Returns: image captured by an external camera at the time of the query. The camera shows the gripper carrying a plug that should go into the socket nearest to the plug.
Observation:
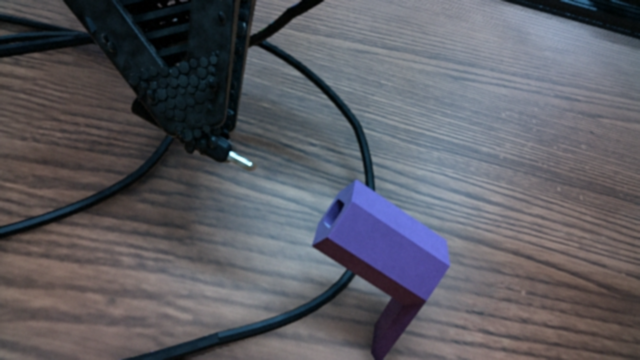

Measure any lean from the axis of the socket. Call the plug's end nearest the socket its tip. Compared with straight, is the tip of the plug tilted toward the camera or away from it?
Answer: The tip is tilted 7° toward the camera.
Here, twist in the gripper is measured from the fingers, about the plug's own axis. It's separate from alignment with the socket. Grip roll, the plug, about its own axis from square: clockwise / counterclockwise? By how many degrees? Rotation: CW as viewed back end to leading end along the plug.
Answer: clockwise, 1°
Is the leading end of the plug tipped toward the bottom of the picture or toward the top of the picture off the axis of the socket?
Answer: up
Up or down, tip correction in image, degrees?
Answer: Down 4°
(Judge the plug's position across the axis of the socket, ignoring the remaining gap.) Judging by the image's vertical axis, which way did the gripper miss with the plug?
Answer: Down
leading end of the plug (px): [254, 168]
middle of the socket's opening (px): [333, 212]
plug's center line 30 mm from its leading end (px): [156, 114]
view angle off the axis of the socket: 77°
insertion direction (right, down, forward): [0.82, 0.55, 0.16]
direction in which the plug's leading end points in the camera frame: [0.87, 0.49, 0.04]
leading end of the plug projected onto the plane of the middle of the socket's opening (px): [331, 218]
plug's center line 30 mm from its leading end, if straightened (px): [156, 105]
